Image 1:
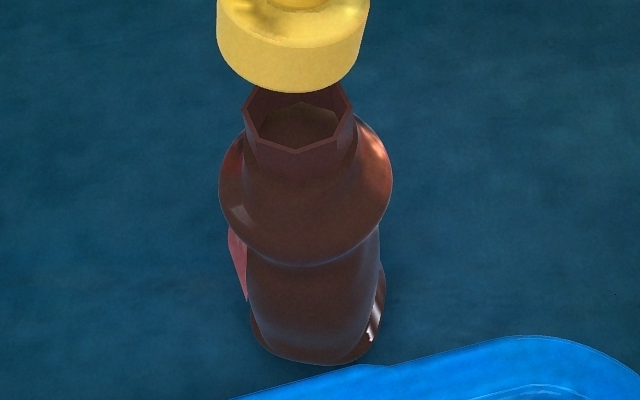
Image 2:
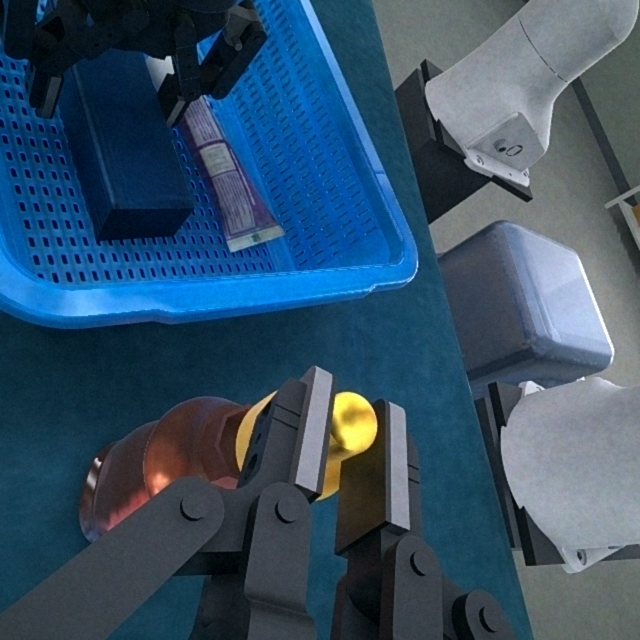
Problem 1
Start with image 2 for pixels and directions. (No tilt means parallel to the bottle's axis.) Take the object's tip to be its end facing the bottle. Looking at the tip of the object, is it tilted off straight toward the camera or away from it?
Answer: Away
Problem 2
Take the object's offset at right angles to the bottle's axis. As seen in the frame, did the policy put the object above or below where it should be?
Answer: Below
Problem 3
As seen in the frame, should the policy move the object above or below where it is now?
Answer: Above
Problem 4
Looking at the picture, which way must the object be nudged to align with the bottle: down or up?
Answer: Up
